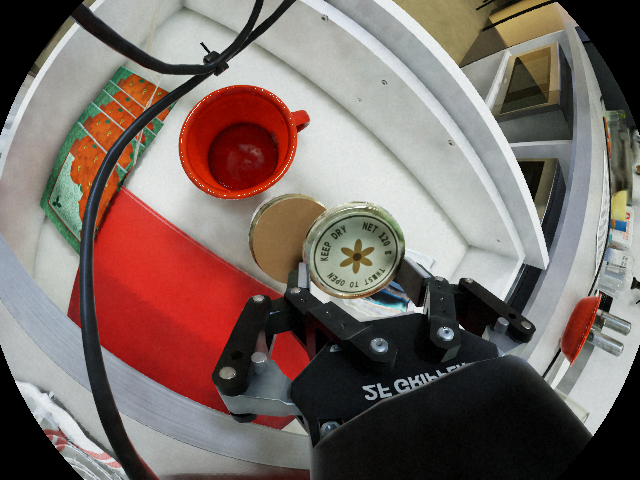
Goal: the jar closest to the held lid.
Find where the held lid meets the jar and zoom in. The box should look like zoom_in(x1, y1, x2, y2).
zoom_in(200, 160, 440, 400)
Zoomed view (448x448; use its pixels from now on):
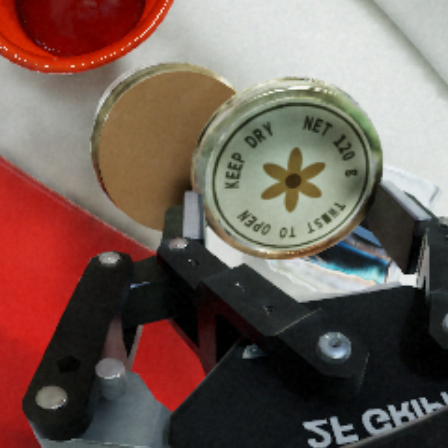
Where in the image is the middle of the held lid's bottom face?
(288, 171)
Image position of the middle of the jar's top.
(181, 154)
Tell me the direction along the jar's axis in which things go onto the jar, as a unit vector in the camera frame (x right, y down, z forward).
[-0.26, -0.19, 0.95]
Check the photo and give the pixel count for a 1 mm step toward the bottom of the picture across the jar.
2.4
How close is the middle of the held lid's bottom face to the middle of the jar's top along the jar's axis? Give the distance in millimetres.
Can't tell exactly from this far: roughly 6 to 24 mm. A closer look would settle it.
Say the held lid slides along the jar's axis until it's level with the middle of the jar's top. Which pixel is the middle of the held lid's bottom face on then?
(268, 159)
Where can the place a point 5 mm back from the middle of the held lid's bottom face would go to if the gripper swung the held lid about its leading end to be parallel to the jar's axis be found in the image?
(294, 174)
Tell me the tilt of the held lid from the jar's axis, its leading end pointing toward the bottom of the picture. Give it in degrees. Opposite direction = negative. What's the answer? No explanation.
-11
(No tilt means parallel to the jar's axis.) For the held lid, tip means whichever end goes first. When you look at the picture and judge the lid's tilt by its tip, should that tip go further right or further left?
The tip should go further left.
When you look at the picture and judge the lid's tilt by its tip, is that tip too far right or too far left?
The tip is too far right.
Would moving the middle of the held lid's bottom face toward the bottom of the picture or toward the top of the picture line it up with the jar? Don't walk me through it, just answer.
up
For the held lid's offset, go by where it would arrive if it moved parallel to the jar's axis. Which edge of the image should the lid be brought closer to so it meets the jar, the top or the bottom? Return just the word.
top
